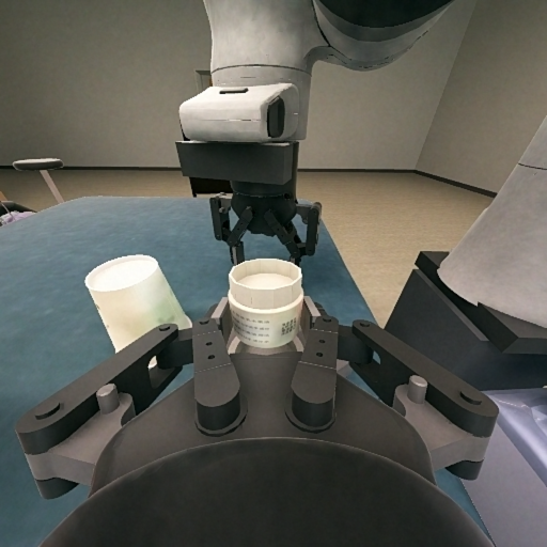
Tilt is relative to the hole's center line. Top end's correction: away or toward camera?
toward
